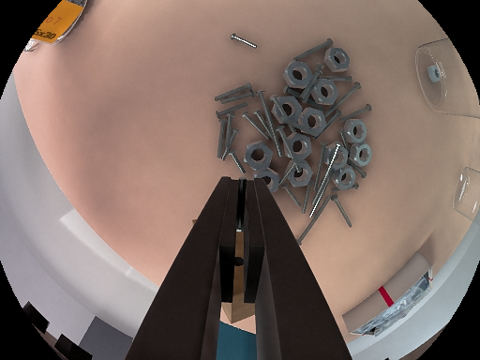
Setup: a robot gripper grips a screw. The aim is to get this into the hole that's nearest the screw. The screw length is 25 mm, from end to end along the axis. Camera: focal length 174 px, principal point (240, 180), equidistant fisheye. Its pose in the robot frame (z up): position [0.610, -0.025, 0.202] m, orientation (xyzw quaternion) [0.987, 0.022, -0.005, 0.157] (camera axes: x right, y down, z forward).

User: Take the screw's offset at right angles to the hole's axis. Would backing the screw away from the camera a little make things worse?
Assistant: No
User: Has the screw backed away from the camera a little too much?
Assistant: No
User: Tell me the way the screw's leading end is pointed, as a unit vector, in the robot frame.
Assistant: [0.00, -1.00, 0.02]
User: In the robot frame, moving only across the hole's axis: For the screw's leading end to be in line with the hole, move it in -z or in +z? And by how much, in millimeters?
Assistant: 2.1 mm -z
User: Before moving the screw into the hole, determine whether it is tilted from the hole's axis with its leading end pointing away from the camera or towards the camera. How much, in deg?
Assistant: 1.3° towards
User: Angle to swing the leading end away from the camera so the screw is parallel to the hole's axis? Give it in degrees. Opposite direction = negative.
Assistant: 1.3
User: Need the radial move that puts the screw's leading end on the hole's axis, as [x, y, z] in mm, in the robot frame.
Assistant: [-0.3, 0.0, -2.1]
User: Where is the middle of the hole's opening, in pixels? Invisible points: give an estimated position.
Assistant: (237, 261)
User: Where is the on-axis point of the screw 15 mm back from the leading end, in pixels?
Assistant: (241, 200)
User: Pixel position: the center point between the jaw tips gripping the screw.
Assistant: (241, 203)
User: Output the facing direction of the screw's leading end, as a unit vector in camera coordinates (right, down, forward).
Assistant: [-0.04, 0.96, 0.29]
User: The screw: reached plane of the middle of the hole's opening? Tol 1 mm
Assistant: no
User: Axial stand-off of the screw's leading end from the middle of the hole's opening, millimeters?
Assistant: 21.7 mm
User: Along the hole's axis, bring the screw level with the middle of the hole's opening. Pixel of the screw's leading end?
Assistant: (238, 264)
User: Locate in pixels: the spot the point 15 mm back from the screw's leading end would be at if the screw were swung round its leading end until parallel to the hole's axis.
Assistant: (241, 200)
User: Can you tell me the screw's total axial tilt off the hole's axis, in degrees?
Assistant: 1.3
